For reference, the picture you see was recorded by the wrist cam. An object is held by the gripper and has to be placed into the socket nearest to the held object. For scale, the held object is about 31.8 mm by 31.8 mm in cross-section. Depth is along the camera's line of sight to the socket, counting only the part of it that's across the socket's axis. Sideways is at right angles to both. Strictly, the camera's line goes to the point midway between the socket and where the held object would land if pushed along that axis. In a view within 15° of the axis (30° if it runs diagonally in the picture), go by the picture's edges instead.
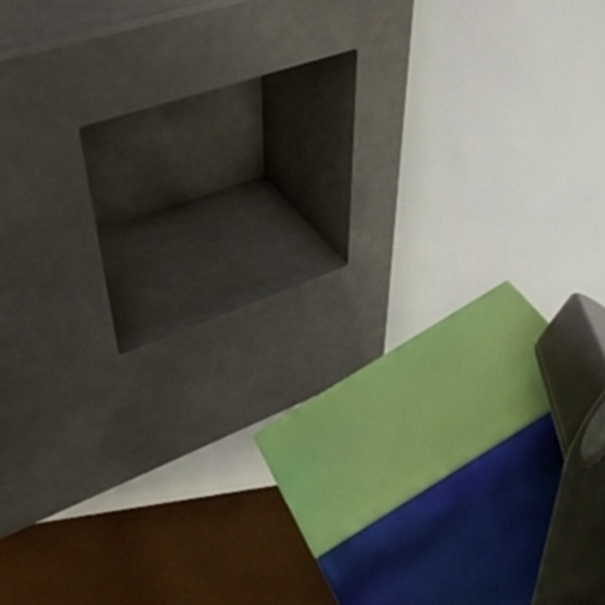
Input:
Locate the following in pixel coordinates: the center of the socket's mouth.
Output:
(234, 207)
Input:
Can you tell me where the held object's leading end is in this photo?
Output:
(430, 445)
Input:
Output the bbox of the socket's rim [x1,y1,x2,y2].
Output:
[78, 48, 357, 355]
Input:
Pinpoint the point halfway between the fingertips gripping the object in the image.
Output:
(497, 546)
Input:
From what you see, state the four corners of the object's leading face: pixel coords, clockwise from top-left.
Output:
(250, 433), (507, 277), (576, 455), (364, 590)
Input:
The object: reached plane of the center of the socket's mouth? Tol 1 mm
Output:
no
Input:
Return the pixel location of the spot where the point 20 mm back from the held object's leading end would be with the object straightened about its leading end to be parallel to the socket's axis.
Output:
(538, 569)
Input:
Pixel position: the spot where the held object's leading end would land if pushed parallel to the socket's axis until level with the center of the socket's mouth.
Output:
(281, 274)
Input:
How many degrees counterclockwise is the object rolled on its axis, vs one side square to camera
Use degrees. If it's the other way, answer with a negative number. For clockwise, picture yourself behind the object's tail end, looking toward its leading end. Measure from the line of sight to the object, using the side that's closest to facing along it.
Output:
-4
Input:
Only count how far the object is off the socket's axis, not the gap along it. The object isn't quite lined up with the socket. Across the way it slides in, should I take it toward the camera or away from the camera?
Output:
toward
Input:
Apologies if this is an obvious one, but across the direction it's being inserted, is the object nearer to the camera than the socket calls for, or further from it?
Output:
further
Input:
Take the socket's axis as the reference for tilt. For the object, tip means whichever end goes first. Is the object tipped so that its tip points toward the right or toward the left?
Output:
Its tip points toward the right.
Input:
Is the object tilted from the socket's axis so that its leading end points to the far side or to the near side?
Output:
far side
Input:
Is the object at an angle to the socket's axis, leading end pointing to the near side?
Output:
no
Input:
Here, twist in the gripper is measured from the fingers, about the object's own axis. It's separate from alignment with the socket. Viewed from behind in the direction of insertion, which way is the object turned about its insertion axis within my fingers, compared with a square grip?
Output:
Clockwise
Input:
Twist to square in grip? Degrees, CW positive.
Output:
-31°
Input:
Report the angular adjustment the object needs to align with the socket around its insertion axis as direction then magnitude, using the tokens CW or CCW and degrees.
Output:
CW 20
